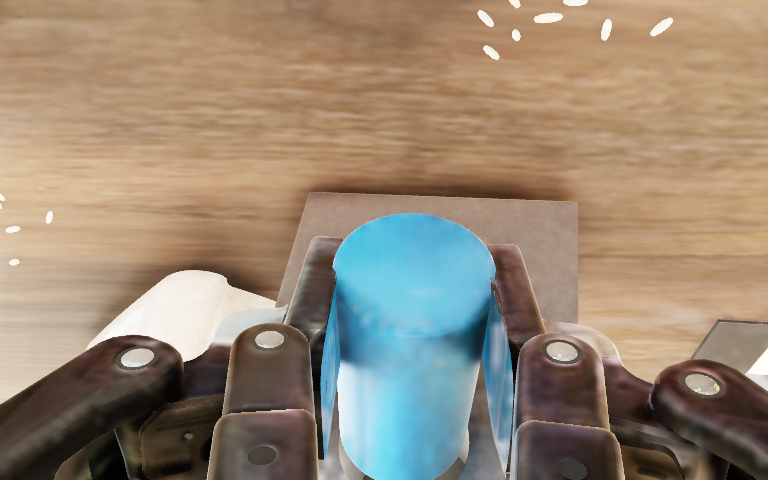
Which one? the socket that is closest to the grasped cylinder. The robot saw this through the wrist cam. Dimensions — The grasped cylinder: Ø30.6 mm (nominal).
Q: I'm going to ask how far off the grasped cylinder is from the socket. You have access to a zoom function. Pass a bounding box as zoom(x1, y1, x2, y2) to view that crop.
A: zoom(250, 190, 540, 480)
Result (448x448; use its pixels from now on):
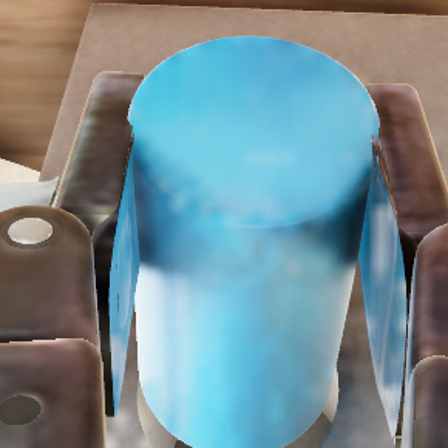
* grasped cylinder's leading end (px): (236, 367)
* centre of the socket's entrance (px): (237, 387)
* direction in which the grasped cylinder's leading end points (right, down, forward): [-0.02, 0.69, 0.73]
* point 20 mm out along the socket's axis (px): (223, 331)
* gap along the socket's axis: 0.004 m
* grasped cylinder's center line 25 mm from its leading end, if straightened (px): (217, 291)
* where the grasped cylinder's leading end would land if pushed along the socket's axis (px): (238, 377)
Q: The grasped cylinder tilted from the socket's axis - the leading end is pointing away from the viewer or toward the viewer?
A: toward
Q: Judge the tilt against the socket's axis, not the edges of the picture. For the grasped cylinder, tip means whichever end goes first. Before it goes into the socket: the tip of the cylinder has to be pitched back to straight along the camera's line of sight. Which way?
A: Away from the lens
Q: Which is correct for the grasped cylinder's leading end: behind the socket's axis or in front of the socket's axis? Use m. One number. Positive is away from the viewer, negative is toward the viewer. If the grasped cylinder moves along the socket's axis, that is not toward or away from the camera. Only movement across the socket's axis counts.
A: +0.002
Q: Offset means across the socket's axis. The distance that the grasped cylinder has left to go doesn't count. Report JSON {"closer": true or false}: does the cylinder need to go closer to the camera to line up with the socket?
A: {"closer": true}
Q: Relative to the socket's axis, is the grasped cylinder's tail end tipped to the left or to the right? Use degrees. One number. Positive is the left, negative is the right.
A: -9.1
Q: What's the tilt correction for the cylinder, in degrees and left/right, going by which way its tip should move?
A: 9.1° right
